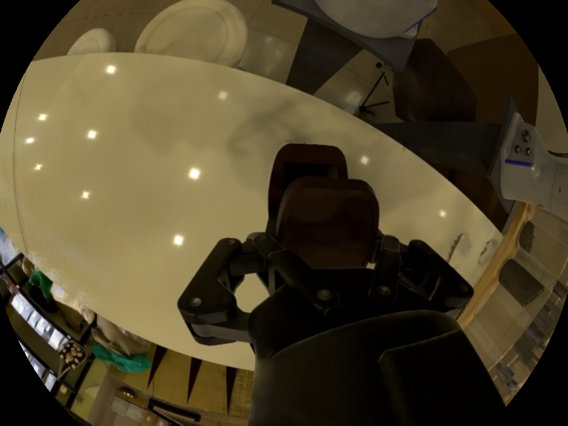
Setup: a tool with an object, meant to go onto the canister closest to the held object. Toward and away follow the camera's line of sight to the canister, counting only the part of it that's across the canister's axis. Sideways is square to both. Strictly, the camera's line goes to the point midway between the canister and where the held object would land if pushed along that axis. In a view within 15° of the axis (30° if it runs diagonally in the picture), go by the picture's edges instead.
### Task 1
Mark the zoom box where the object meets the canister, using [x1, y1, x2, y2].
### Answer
[200, 100, 440, 340]
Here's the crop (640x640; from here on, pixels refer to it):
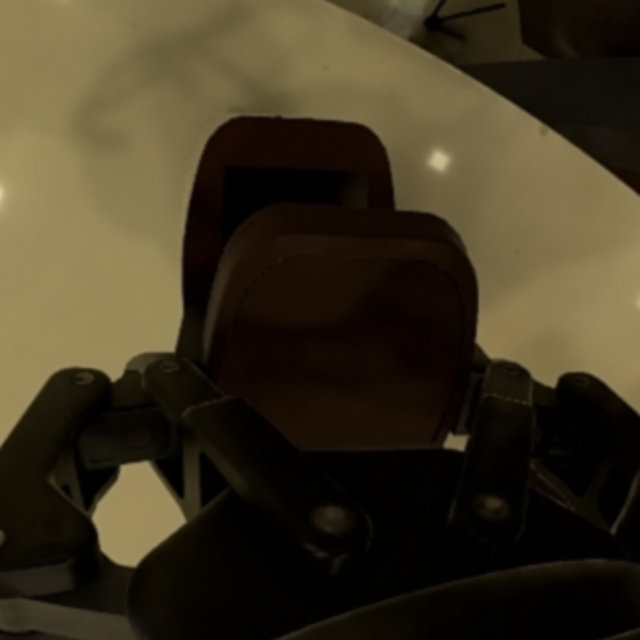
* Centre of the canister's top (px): [291, 275]
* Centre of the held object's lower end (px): [331, 378]
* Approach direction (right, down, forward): [-0.07, -0.35, 0.94]
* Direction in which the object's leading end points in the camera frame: [0.02, -0.50, 0.87]
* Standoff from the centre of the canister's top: 25.6 mm
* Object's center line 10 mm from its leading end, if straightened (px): [341, 396]
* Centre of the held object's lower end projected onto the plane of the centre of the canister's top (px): [311, 339]
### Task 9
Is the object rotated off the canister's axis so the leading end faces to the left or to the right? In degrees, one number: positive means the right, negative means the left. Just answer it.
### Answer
9.6
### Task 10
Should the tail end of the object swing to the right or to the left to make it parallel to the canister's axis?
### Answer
Right
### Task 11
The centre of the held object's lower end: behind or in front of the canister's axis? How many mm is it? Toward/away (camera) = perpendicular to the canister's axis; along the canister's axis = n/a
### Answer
22.1 mm behind
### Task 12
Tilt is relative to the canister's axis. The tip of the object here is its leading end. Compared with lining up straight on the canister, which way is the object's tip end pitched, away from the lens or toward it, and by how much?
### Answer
Toward the lens, 5.6°
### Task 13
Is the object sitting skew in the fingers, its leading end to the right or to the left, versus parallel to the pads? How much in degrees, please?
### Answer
0.0°
